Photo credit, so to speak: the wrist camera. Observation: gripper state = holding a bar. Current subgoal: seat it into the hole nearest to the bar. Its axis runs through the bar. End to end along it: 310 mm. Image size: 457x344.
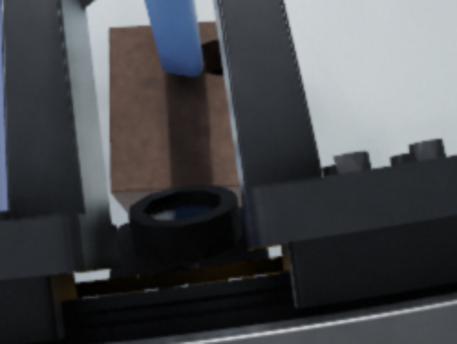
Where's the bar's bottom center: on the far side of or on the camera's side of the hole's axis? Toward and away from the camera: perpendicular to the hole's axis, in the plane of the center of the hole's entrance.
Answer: Camera's side

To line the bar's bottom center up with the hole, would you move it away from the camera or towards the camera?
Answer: Away

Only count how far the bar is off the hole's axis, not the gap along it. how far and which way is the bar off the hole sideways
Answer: 8.9 mm left

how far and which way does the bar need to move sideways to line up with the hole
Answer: 8.9 mm right
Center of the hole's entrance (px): (210, 57)
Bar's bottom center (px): (183, 65)
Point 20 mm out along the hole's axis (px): (206, 36)
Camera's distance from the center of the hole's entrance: 30.6 cm
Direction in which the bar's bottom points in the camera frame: [0.12, 0.35, 0.93]
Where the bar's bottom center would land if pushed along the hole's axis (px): (183, 68)
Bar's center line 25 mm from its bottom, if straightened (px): (176, 38)
